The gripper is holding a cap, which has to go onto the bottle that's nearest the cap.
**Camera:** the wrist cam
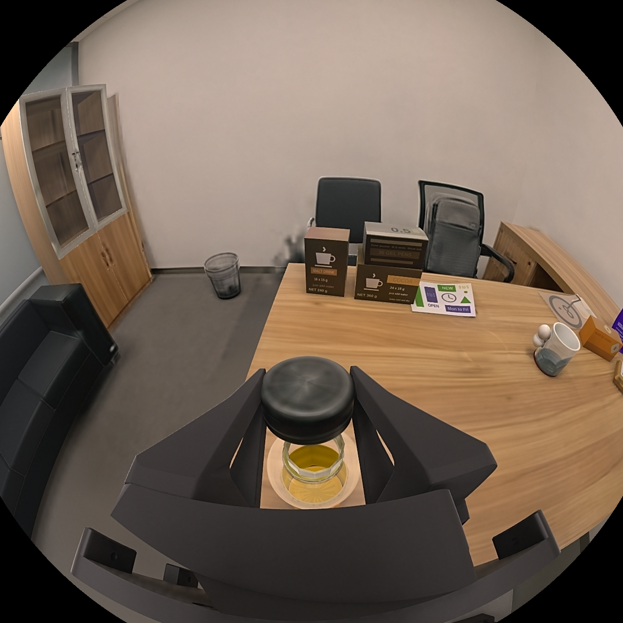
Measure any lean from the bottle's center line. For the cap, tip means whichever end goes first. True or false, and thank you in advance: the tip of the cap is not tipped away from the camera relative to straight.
True

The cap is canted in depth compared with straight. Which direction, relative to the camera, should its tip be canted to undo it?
Away from the camera

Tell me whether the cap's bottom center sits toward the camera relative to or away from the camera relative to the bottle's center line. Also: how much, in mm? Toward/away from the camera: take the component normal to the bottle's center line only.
away, 5.4 mm

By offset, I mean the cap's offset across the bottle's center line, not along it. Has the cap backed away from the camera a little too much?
Yes

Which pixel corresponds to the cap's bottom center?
x=307, y=409

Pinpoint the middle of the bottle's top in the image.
x=314, y=445

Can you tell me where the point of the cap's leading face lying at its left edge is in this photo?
x=263, y=409

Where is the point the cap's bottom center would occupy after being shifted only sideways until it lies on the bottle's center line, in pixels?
x=313, y=419

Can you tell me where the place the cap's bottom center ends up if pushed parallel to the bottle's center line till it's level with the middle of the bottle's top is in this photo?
x=309, y=437
